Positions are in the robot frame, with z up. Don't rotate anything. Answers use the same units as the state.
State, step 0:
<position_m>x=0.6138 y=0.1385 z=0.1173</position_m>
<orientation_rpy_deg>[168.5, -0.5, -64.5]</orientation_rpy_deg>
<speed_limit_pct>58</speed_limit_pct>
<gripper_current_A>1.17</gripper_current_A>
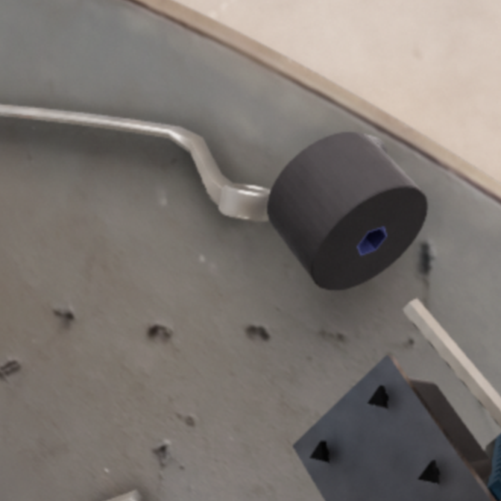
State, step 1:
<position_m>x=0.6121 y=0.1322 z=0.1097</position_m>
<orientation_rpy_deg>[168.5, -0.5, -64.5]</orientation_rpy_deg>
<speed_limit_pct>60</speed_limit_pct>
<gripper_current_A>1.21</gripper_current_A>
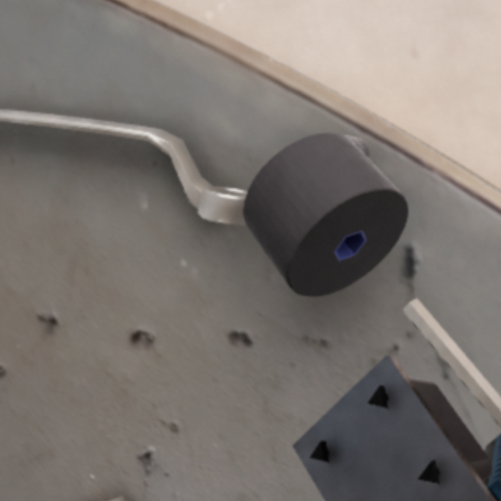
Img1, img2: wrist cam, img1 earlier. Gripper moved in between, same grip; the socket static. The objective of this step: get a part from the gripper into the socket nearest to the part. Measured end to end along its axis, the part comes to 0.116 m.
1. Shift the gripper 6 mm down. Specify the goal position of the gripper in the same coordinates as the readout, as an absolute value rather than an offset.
x=0.6121 y=0.1322 z=0.1037
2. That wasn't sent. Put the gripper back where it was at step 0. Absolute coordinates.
x=0.6138 y=0.1385 z=0.1173
